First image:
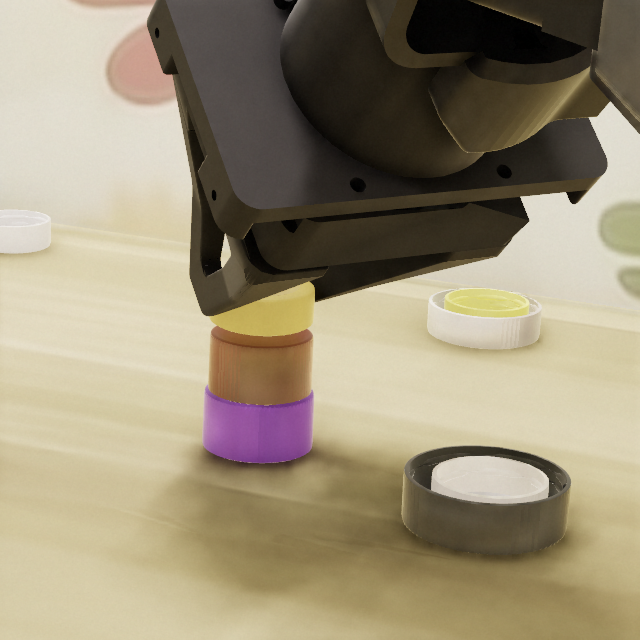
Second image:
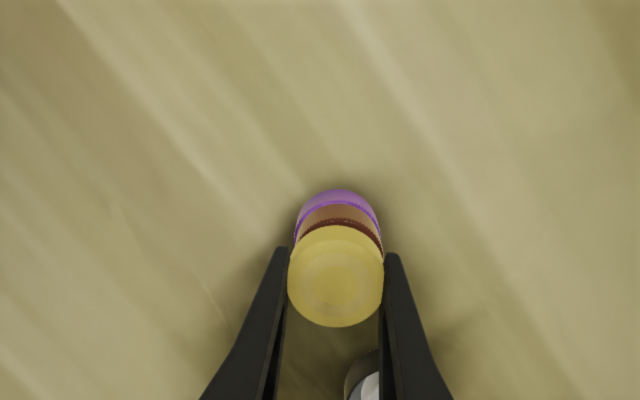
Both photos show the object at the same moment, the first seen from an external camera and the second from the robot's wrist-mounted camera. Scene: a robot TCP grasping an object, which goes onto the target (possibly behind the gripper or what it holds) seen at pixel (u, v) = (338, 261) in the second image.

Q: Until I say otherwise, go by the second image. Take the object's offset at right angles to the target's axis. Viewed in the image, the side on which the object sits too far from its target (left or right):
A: Left
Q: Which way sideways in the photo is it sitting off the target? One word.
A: left
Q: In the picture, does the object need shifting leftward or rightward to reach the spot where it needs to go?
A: It needs shifting rightward.
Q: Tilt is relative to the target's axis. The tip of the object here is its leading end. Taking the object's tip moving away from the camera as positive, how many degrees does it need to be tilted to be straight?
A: 3°
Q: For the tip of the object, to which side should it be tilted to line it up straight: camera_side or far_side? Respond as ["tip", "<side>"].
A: ["tip", "far_side"]
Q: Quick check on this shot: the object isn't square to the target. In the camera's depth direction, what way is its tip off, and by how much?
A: Toward the camera, 3°
